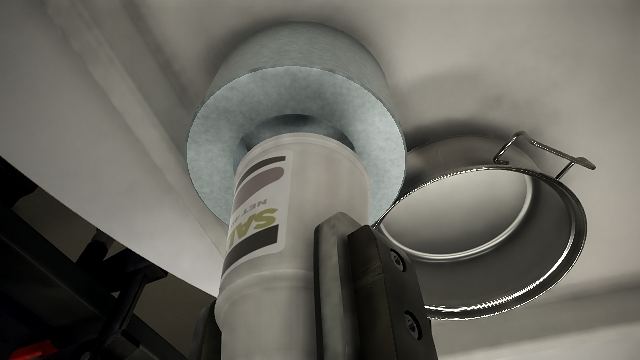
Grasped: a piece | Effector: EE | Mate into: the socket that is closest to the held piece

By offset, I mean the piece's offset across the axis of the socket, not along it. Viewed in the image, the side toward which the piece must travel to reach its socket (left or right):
Left
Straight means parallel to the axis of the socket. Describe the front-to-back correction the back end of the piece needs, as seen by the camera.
Leaning toward the camera
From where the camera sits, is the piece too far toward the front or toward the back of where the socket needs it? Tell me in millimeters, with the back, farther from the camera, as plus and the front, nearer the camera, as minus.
-3 mm
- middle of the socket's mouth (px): (296, 170)
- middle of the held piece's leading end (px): (302, 189)
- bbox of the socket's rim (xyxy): [232, 114, 359, 217]
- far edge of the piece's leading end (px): (298, 236)
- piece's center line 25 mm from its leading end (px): (298, 244)
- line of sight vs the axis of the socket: 35°
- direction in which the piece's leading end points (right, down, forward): [0.02, -0.62, 0.78]
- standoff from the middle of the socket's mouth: 14 mm
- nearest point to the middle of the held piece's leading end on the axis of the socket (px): (293, 195)
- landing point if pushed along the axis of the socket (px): (304, 165)
